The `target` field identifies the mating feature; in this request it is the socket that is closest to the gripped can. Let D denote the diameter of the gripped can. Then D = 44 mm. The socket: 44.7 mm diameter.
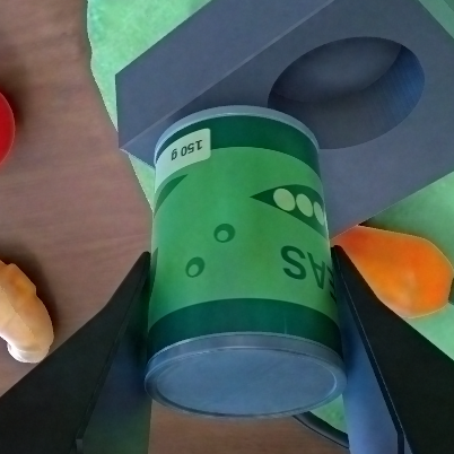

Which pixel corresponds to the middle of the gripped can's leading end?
(236,155)

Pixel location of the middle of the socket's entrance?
(345,96)

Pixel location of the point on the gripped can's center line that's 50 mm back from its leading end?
(243,338)

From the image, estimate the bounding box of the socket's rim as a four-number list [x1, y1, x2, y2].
[267, 36, 424, 149]

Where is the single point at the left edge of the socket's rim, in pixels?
(268,117)

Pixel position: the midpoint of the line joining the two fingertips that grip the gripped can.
(244,271)

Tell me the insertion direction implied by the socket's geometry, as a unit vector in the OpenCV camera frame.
[-0.11, -0.68, 0.72]

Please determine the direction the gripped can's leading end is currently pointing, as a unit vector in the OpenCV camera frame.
[0.00, -0.75, 0.66]

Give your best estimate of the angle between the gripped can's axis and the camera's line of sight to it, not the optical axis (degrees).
55°

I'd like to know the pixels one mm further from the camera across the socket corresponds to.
2.4

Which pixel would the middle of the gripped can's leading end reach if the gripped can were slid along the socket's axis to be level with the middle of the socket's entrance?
(228,117)

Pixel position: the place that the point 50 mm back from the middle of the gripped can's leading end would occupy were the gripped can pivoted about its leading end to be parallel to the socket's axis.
(270,327)

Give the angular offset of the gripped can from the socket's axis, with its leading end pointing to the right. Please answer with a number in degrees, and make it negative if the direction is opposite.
+8

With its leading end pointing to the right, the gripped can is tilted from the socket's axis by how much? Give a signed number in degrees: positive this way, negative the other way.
+8

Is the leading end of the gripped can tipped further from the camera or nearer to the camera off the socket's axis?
nearer

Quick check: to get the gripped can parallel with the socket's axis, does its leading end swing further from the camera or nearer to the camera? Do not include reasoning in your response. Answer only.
further
